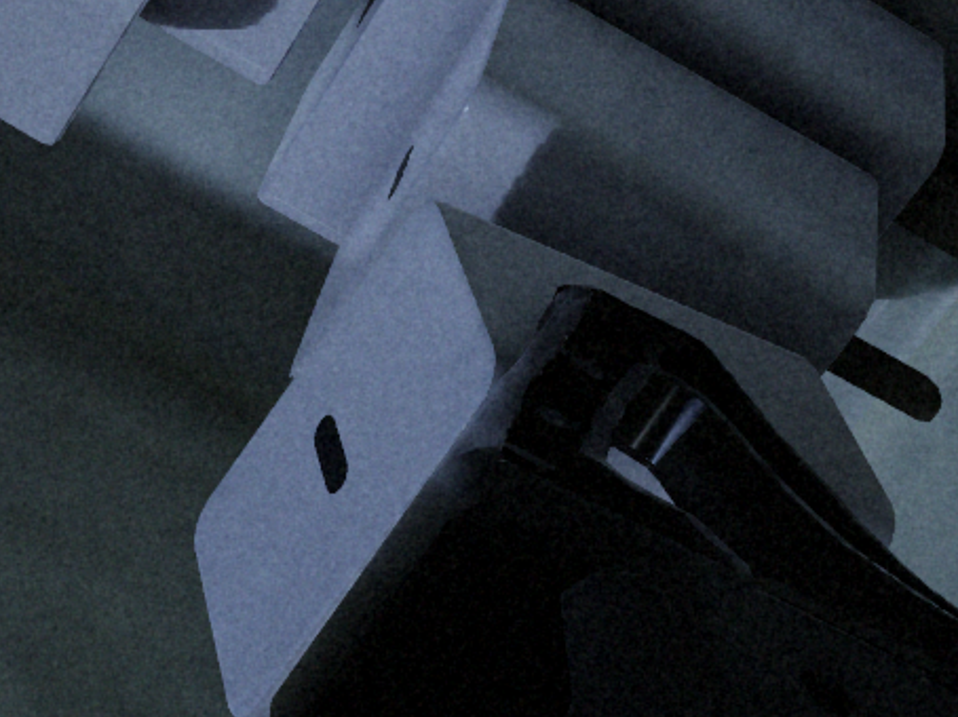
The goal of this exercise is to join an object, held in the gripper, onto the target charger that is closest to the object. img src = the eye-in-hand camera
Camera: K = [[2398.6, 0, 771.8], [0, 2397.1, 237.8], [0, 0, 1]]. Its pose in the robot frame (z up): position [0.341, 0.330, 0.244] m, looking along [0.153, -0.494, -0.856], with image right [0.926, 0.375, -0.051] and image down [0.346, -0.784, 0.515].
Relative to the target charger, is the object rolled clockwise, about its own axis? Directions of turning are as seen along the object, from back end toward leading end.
Yes
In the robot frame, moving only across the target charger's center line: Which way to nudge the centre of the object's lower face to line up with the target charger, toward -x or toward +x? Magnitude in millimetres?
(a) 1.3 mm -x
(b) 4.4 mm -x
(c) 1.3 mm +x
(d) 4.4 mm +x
d
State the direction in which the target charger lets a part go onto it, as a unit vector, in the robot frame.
[0.00, 0.00, -1.00]
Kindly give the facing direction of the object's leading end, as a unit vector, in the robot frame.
[-0.37, -0.06, -0.93]
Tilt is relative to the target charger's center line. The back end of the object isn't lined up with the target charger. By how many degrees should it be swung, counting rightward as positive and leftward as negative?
-22°
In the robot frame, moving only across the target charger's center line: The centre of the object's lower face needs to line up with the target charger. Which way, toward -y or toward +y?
+y
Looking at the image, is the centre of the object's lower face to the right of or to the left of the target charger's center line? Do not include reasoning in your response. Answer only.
Left
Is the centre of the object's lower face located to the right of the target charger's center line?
No
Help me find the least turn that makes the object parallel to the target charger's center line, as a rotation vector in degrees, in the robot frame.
[4, -22, 0]
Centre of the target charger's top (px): (574,351)
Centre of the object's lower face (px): (504,432)
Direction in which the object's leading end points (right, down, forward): [-0.32, -0.56, 0.76]
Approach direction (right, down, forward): [0.05, -0.52, 0.86]
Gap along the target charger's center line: 14.1 mm
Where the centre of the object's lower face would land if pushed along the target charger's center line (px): (526,344)
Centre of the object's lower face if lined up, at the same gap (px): (555,439)
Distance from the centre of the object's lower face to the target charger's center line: 4.5 mm
